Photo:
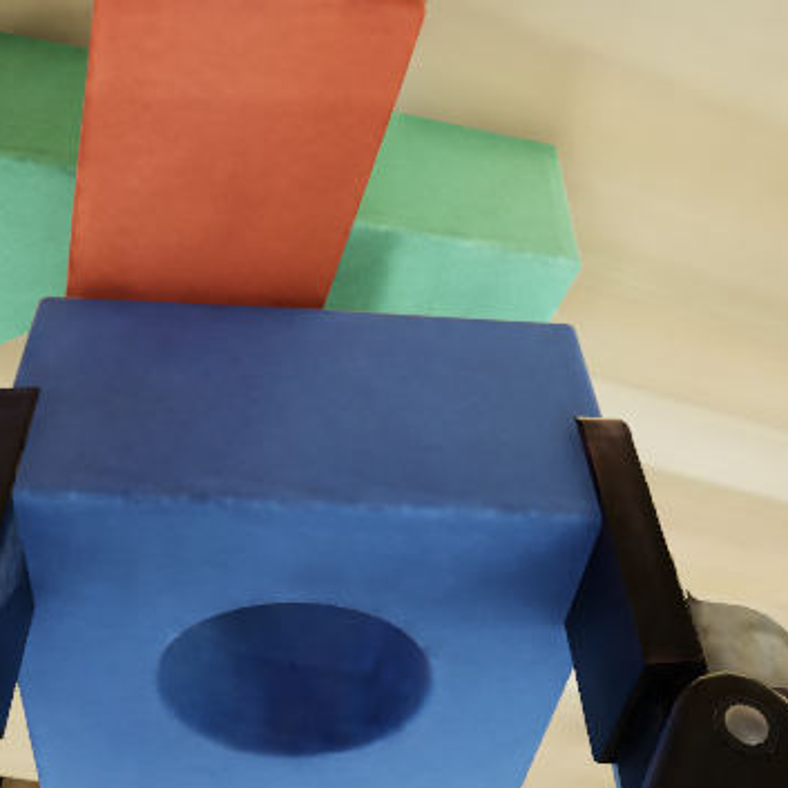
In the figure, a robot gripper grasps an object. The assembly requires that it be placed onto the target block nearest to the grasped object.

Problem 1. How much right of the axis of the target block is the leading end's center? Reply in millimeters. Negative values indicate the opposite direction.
21.3
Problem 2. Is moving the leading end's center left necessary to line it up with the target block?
yes
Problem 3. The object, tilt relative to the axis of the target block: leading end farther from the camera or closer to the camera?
farther
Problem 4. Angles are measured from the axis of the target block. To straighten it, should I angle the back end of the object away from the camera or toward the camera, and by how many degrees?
Away from the camera, 7 degrees
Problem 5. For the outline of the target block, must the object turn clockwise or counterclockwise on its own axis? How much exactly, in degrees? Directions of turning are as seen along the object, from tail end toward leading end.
clockwise, 8°
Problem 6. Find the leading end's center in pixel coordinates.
(294, 487)
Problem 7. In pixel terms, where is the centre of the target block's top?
(167, 454)
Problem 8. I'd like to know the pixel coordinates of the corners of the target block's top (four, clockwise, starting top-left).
(71, 117), (370, 171), (220, 644), (46, 624)
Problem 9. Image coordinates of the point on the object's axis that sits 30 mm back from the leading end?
(293, 643)
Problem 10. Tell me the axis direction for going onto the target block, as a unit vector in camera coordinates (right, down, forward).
[0.02, -0.76, 0.65]
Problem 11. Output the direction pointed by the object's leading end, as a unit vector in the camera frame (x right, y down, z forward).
[0.00, -0.68, 0.74]
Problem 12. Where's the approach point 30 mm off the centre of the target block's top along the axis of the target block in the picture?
(147, 614)
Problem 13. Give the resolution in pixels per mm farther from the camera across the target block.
3.6
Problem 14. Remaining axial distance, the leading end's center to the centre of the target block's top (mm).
6.1 mm
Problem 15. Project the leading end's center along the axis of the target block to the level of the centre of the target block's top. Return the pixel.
(295, 458)
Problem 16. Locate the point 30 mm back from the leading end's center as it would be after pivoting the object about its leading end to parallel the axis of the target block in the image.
(289, 655)
